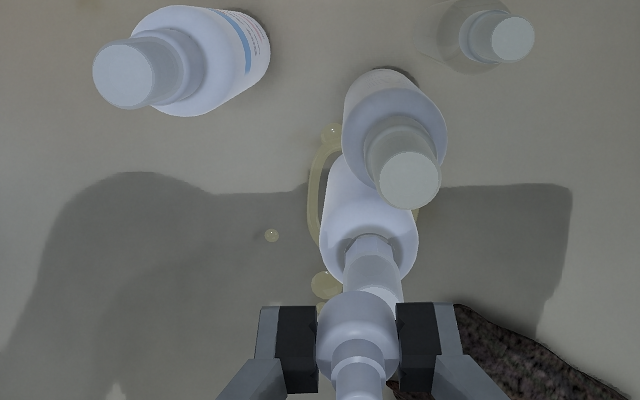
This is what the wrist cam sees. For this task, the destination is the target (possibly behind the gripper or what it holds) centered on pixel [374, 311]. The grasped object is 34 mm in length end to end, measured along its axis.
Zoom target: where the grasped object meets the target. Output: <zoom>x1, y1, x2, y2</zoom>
<zoom>280, 230, 450, 400</zoom>
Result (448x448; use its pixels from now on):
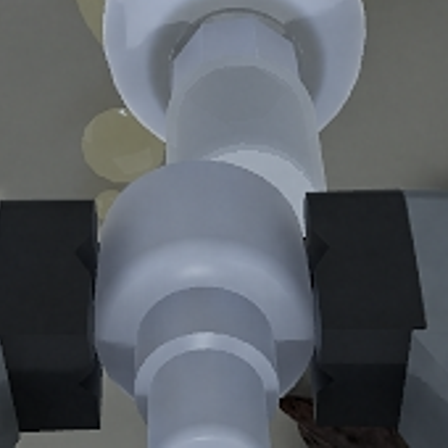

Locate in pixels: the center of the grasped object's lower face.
(201, 249)

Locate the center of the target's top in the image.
(247, 214)

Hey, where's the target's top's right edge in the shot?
(325, 212)

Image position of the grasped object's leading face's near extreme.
(196, 159)

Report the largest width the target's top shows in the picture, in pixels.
153 px

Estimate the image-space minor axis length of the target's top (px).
133 px

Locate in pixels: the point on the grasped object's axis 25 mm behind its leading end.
(207, 407)

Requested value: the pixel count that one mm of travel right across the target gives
9.4

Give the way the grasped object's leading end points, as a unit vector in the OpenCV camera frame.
[0.04, -0.36, 0.93]

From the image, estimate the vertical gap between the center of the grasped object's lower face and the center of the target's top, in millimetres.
1.9 mm

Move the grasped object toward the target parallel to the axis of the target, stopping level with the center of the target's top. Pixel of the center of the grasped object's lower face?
(201, 239)

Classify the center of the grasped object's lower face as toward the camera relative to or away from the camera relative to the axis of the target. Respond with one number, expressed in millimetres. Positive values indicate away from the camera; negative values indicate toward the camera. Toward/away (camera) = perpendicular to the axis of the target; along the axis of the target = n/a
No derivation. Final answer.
+2.9

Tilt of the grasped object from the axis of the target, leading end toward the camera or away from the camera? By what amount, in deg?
Toward, 3°

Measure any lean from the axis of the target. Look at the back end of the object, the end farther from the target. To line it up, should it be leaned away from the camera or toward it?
Toward it
